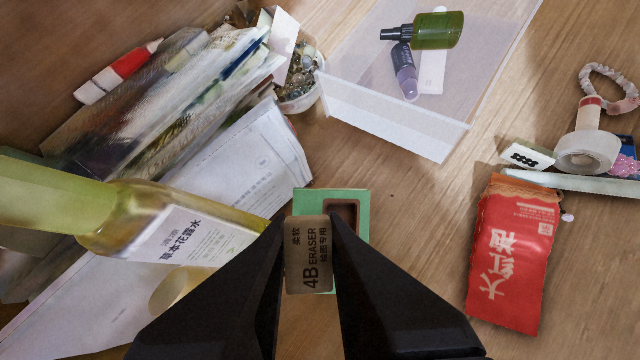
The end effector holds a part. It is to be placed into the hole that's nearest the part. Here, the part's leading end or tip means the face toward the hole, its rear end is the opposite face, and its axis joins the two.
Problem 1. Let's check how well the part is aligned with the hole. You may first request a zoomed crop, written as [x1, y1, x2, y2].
[240, 120, 420, 300]
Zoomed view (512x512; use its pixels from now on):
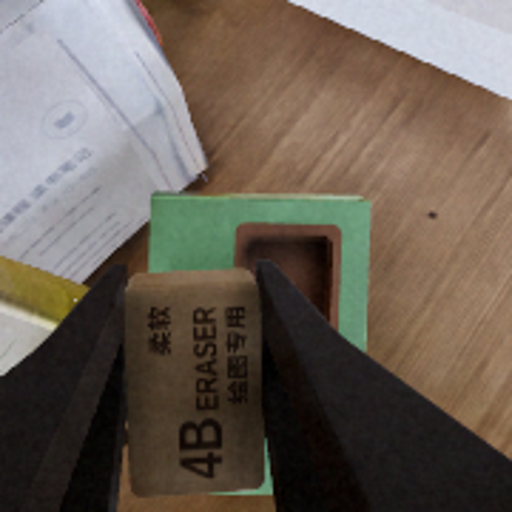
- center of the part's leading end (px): (194, 364)
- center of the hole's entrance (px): (286, 305)
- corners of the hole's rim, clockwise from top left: (243, 235), (333, 237), (328, 374), (239, 373)
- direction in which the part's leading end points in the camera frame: [-0.06, -0.05, 1.00]

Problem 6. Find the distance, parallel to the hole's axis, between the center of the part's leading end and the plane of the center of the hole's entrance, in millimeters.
Unclear at this size: roughly 36 to 55 mm. A closer look would settle it.
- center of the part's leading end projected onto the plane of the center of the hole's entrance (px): (195, 298)

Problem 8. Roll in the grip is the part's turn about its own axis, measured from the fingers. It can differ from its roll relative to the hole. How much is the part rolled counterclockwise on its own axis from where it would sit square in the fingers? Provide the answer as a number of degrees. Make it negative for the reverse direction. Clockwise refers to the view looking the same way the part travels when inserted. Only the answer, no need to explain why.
1

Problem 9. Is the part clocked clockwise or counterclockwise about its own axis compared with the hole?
counterclockwise

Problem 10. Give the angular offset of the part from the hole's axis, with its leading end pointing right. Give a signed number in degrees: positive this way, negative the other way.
-1

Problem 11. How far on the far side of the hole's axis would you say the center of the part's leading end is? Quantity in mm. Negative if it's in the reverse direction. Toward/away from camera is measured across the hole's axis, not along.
-9

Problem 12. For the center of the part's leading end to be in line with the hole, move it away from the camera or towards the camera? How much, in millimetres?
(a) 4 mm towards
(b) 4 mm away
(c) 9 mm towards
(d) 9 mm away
d
